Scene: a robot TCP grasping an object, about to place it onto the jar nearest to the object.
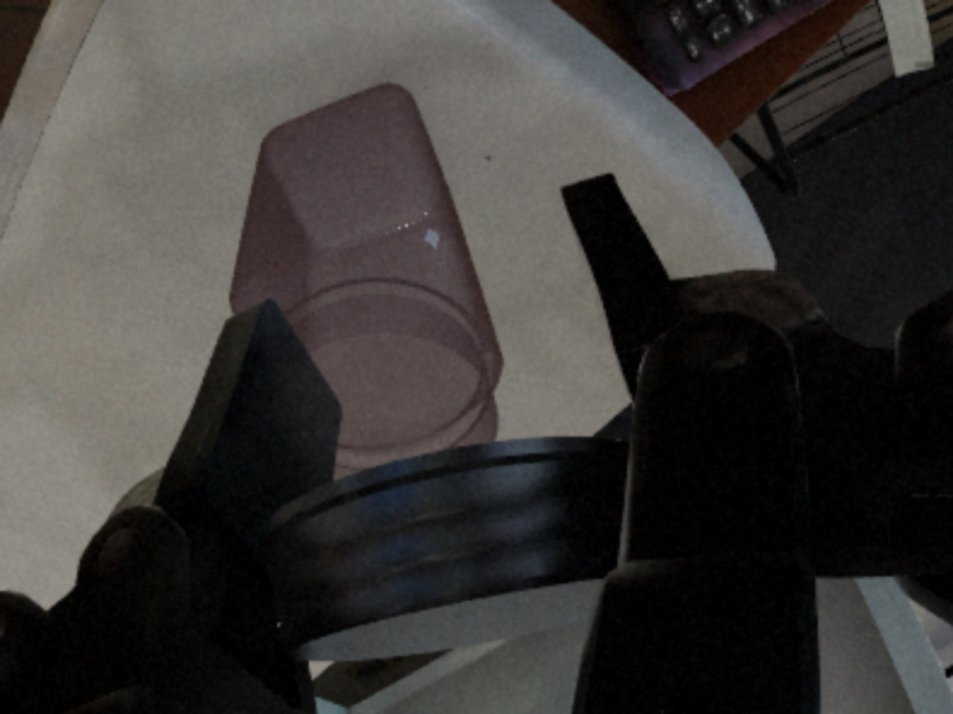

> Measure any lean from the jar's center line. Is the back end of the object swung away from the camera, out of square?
Yes

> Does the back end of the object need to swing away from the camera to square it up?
No

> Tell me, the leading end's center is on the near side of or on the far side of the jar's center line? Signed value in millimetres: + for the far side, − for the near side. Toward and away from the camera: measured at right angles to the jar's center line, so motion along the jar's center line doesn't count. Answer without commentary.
-18.9

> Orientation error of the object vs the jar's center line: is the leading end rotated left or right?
Left

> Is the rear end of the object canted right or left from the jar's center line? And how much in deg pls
5° right
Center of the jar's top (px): (381, 432)
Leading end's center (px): (462, 516)
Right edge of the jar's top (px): (501, 422)
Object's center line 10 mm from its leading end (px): (479, 608)
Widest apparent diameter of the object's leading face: 413 px
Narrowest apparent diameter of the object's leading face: 110 px
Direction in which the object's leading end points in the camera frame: [-0.19, -0.94, 0.27]
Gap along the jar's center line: 34.5 mm
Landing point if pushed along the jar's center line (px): (436, 327)
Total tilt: 26°
